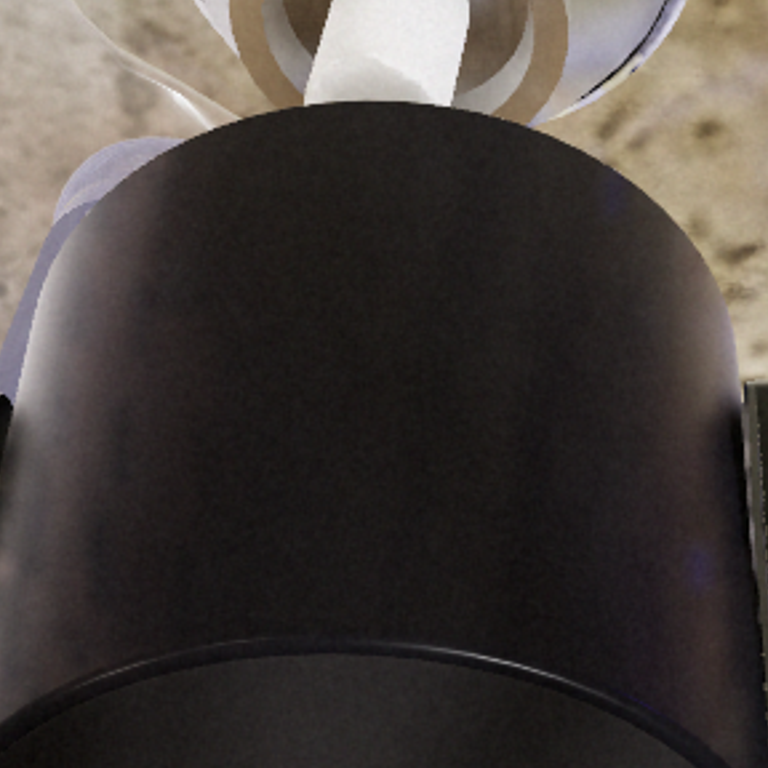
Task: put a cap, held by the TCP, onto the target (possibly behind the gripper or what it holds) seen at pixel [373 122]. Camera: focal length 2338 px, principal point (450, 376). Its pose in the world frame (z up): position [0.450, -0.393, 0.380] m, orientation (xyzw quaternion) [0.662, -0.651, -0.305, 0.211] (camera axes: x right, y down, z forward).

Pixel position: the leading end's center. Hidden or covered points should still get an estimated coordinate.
(384, 384)

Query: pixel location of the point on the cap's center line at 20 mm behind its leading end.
(371, 587)

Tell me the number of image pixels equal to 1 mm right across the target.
12.1

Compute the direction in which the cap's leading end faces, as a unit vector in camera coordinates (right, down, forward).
[0.02, -0.67, 0.74]

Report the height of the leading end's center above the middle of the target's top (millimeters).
30.9

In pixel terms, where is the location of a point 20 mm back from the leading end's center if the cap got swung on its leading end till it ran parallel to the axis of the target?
(340, 587)

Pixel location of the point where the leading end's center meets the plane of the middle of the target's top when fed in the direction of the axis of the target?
(440, 130)

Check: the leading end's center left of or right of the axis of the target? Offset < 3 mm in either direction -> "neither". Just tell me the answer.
Right

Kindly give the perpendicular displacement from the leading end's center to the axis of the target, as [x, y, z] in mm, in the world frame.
[0.5, 5.5, 0.0]

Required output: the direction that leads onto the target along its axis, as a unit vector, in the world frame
[0.00, 0.00, -1.00]

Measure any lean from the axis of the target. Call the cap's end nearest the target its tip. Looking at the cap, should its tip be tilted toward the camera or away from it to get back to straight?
toward

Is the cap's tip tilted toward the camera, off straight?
No.

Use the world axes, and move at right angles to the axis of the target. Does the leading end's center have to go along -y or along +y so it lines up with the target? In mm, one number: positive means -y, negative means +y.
-5.5

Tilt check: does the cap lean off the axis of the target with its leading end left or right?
Left

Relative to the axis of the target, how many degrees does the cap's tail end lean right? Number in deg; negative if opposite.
6

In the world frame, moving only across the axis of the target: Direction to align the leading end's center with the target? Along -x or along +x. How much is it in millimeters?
0.5 mm +x
